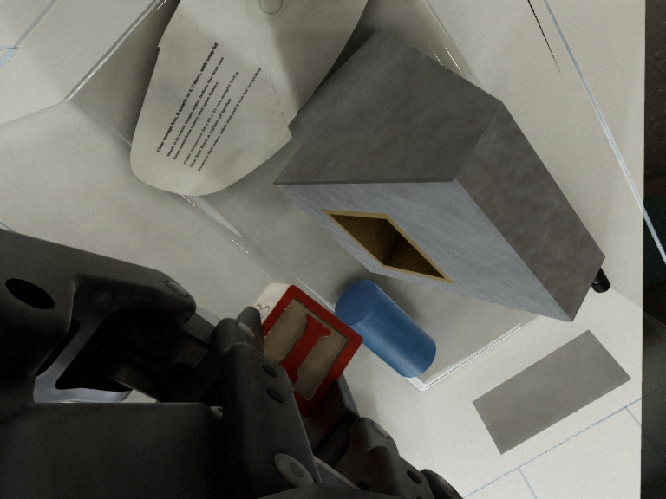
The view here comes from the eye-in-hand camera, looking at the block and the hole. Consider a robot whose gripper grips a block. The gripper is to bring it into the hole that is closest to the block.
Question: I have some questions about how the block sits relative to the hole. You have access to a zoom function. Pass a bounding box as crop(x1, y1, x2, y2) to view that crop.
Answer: crop(240, 130, 520, 410)
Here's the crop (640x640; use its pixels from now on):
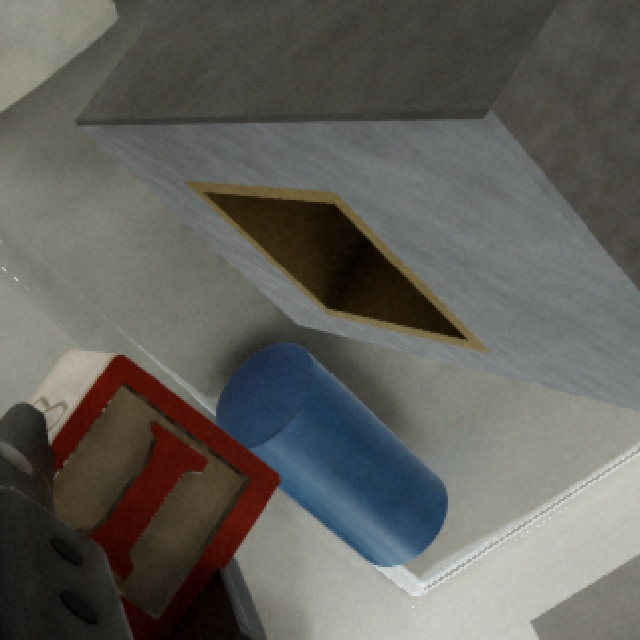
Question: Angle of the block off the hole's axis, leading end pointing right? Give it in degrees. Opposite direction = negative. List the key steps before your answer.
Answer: Leading end at (169, 407)
20 mm back along its center line: (89, 522)
If it were straight, that would be at (91, 524)
The difference has a component of 3.2 px left
At about 7.02 px/mm, that's 3.2 / 7.02 = 0.5 mm
Its rear end leans asin(0.5 / 20) = 1° that way, so its leading end points right
=> 1
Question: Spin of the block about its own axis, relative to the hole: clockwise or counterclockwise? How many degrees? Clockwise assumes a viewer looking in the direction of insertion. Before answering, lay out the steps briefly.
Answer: Across its leading end, its midline runs from (91, 347) to (244, 463)
Matched to the hole, that would run from (100, 350) to (232, 459)
So it's rolled about 15° counterclockwise
=> Counterclockwise, 15 deg
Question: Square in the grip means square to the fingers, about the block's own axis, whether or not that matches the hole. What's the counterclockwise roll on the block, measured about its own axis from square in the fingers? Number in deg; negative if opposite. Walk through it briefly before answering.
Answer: Across its leading end, its midline runs from (91, 347) to (244, 463)
Square in the fingers, that would run from (89, 347) to (247, 464)
So it's rolled about 5° clockwise
=> -5
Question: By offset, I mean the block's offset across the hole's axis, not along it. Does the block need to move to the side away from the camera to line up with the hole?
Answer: No
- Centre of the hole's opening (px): (330, 263)
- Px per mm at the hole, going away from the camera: 2.0
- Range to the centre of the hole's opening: 15.8 cm
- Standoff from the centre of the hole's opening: 29.7 mm
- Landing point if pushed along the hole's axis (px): (277, 245)
